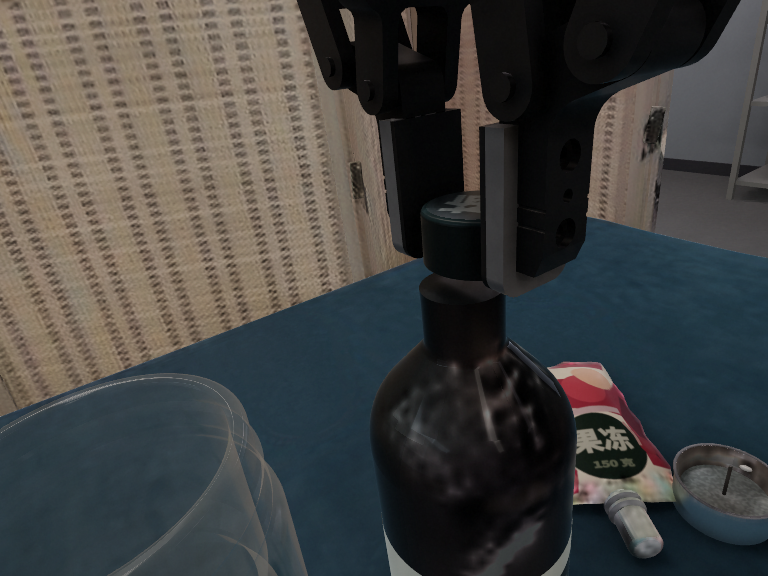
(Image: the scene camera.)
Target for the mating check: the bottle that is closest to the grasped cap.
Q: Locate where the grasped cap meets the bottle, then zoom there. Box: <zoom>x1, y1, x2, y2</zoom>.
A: <zoom>360, 150, 580, 370</zoom>
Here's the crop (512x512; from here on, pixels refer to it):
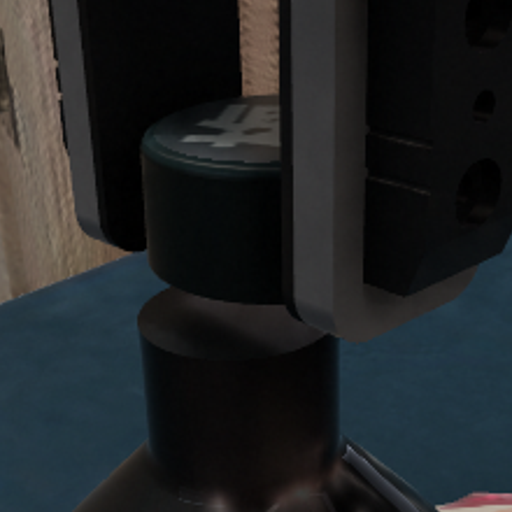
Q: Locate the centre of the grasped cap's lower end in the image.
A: [277, 252]
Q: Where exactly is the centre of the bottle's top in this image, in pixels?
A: [236, 313]
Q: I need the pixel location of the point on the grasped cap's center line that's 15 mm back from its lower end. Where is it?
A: [275, 124]
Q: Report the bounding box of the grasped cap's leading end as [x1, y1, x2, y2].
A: [148, 208, 413, 306]
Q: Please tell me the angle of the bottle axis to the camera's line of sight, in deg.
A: 64°
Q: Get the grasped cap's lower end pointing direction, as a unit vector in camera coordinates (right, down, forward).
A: [0.09, 0.90, 0.42]
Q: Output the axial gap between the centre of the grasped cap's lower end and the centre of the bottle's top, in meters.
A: 0.009 m
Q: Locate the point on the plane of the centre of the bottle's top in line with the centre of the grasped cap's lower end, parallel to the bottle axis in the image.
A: [280, 320]
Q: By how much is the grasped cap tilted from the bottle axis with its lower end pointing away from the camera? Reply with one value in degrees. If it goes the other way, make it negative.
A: -1
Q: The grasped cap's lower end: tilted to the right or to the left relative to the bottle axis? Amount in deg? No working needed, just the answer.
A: left, 1°
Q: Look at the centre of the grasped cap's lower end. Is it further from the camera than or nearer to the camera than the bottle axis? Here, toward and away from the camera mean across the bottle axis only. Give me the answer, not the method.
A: nearer
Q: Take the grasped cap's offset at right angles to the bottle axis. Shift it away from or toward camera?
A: Away
